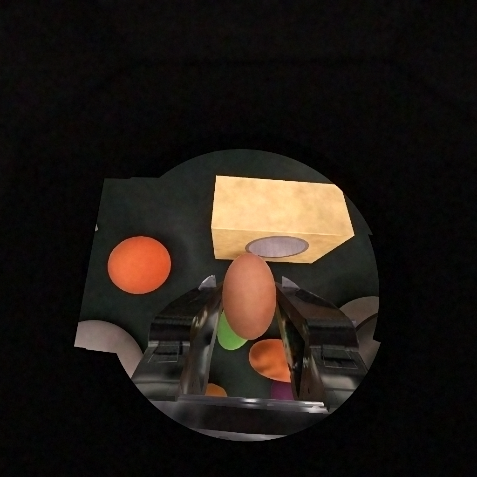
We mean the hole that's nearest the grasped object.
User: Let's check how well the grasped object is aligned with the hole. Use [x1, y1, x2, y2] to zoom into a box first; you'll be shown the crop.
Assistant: [160, 200, 340, 380]
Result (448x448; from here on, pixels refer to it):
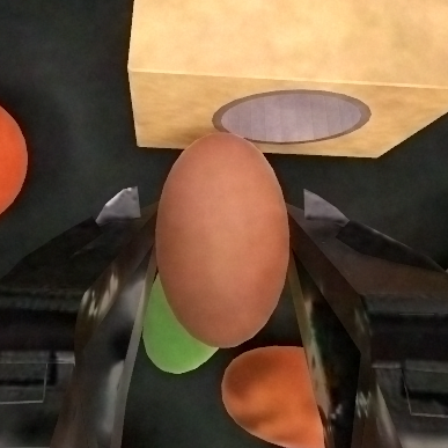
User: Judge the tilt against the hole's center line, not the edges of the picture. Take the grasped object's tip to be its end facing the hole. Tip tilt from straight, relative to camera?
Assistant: 7.2° toward the camera.
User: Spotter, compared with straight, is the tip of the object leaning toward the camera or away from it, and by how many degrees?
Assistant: Toward the camera, 7.2°
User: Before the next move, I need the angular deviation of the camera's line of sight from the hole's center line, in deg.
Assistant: 68.6
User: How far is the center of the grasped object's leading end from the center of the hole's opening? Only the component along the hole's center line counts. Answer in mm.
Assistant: 3.8 mm
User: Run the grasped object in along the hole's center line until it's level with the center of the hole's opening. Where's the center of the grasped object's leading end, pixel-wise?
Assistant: (222, 121)
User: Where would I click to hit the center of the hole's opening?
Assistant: (289, 121)
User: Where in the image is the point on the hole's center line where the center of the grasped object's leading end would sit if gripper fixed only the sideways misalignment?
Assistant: (290, 132)
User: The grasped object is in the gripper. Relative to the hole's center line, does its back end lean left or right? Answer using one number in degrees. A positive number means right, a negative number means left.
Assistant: -0.5
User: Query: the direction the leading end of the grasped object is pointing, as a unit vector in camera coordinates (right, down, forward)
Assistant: [0.01, -0.95, 0.30]
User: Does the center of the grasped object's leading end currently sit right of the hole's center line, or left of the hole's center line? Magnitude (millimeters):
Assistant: 21.7 mm left
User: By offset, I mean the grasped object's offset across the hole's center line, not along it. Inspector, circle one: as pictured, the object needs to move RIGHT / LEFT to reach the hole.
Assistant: Right
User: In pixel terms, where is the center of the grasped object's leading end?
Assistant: (222, 132)
